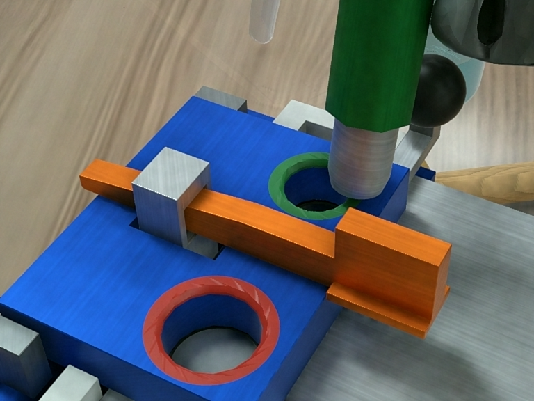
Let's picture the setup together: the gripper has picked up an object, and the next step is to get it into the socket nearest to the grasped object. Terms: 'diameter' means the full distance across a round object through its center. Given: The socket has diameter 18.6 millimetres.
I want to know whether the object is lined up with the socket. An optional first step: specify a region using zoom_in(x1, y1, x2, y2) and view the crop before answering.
zoom_in(180, 0, 480, 300)
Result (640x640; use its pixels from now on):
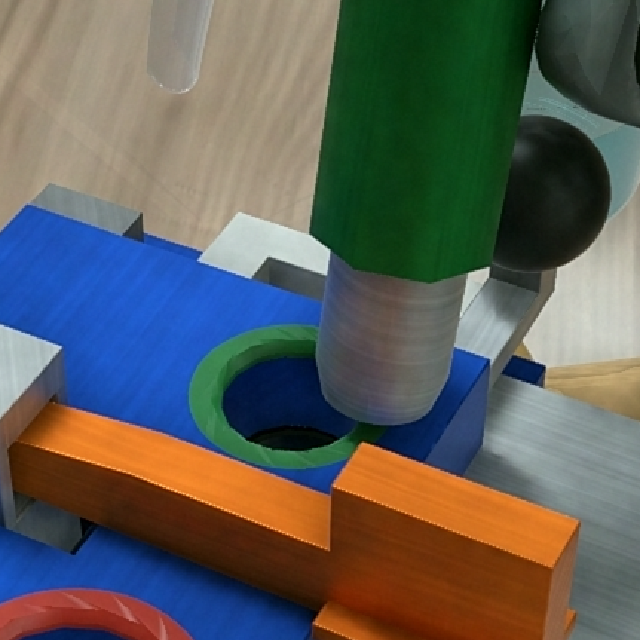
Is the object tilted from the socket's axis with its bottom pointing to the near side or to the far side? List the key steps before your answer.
If it were straight, the object would be seen about 46° from end-on
It's seen about 57° from end-on
Its top leans 57 - 46 = 11° to the far side, so its bottom points to the near side
=> Near side
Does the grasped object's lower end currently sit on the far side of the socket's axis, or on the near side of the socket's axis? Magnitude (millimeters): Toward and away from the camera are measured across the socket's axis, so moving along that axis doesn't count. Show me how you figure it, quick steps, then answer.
Bottom at (377, 394), socket at (292, 394)
Gap along the axis ≈ 2.0 mm
Pushed straight in, it lands at (376, 405)
Its miss has a component of 9.8 px to the near side
Scale that way ≈ 5.39 px/mm
Offset = 9.8 / 5.39 = 1.8 mm
=> Near side, 1.8 mm
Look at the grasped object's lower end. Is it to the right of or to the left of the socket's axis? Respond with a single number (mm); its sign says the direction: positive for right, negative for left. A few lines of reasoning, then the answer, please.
Bottom at (377, 394), socket at (292, 394)
Gap along the axis ≈ 2.0 mm
Pushed straight in, it lands at (376, 405)
Its miss has a component of 84.3 px right
Scale that way ≈ 7.8 px/mm
Offset = 84.3 / 7.8 = 10.8 mm
=> +10.8
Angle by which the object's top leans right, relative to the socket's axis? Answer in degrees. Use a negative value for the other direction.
+6
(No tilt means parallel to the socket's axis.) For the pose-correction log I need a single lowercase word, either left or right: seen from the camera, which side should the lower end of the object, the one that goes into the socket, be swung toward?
right
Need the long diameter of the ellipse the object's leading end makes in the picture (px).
118 px
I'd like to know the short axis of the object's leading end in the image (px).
64 px
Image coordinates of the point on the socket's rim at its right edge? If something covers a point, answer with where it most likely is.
(370, 395)
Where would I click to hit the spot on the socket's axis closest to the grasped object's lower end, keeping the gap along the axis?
(292, 382)
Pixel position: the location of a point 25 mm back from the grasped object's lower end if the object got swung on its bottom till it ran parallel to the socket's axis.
(383, 242)
